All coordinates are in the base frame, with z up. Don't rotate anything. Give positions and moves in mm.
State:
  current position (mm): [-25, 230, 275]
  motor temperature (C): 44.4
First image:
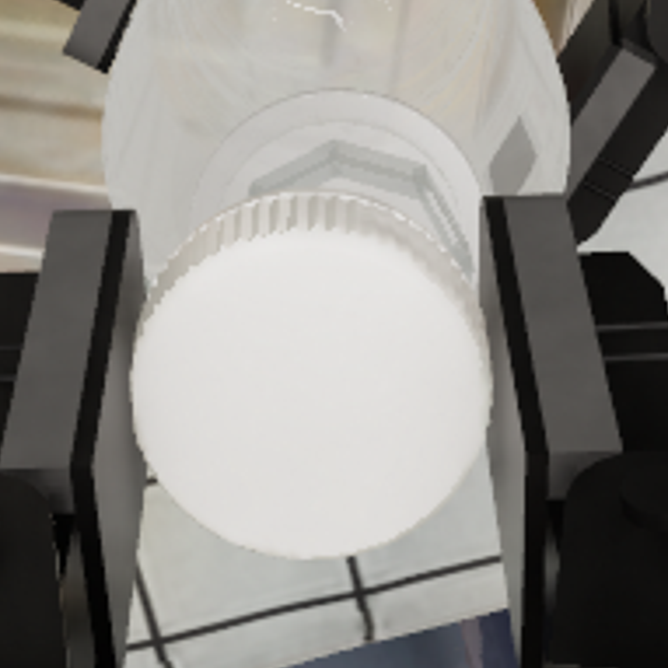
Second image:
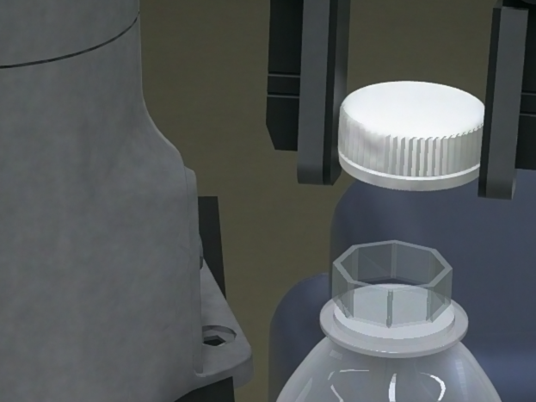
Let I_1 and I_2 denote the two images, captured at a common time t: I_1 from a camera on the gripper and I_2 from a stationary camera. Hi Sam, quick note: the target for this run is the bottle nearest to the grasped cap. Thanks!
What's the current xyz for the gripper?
[-25, 230, 275]
